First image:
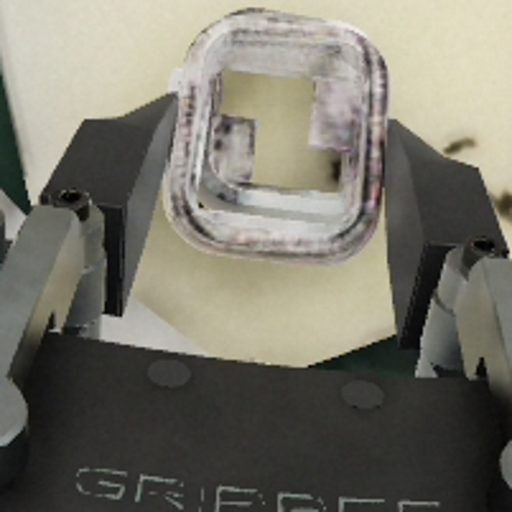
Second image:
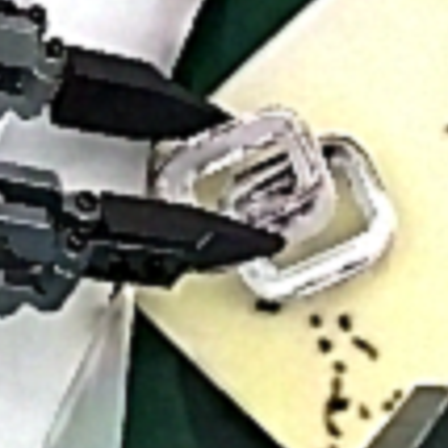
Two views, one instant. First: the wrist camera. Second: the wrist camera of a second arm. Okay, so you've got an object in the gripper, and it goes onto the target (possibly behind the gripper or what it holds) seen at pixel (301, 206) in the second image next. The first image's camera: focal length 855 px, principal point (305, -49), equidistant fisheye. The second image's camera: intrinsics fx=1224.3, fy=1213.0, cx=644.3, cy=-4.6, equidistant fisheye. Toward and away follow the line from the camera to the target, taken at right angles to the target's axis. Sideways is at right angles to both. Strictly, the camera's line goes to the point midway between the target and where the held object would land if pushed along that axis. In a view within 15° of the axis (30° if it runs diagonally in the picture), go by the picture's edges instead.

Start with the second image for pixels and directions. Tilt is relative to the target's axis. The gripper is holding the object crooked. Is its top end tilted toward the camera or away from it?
away
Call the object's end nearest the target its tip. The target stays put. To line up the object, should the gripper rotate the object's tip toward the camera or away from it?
Rotate the tip 7° away from the camera.
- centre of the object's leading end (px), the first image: (277, 145)
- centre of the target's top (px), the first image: (290, 107)
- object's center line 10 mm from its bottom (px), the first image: (280, 131)
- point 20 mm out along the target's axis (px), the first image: (309, 76)
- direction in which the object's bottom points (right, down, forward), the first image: [-0.09, 0.49, 0.87]
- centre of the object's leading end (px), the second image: (249, 198)
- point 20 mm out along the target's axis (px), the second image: (282, 175)
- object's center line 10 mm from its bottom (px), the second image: (237, 179)
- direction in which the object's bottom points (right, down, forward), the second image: [0.09, 0.66, 0.75]
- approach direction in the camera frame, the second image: [0.02, 0.58, 0.81]
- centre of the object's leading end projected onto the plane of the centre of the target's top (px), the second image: (259, 213)
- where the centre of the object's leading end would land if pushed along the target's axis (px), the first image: (269, 158)
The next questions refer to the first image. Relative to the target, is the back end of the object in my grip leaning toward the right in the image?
No
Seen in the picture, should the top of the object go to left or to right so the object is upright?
right
